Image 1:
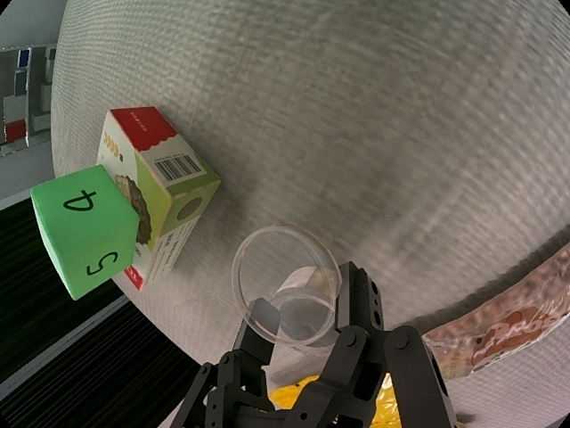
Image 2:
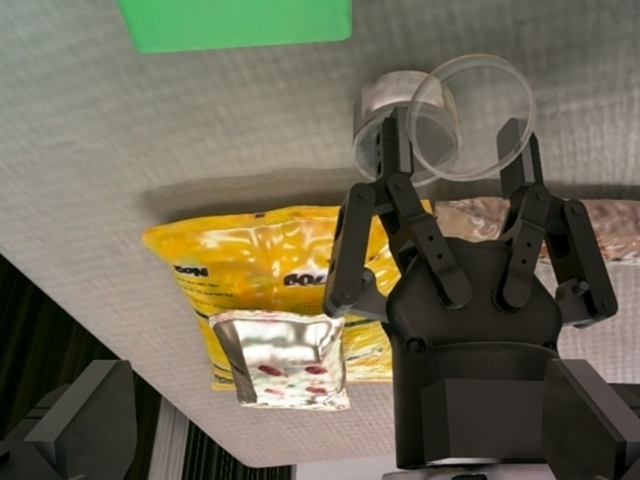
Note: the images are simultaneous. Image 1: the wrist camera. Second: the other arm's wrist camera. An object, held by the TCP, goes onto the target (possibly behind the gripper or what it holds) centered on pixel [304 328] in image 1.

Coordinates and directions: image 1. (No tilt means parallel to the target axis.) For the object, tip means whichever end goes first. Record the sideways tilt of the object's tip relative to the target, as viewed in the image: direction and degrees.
Right, 16°
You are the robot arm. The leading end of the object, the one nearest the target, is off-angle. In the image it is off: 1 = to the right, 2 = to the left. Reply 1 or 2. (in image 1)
1
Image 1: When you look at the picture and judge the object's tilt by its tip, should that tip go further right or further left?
The tip should go further left.
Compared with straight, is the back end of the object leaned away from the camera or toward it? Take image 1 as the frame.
Toward the camera
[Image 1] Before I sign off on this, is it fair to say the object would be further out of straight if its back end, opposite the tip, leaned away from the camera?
No
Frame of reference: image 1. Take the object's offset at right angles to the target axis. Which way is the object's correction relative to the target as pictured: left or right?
Right
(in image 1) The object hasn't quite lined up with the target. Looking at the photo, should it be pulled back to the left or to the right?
It should be pulled back to the right.
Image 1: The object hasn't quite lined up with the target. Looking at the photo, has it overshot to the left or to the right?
It has overshot to the left.
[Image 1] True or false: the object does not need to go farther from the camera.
False
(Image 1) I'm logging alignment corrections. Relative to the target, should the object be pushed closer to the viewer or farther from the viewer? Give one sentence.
It should be pushed farther from the viewer.
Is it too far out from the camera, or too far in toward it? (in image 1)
Too far in toward the camera, 37.7 mm.
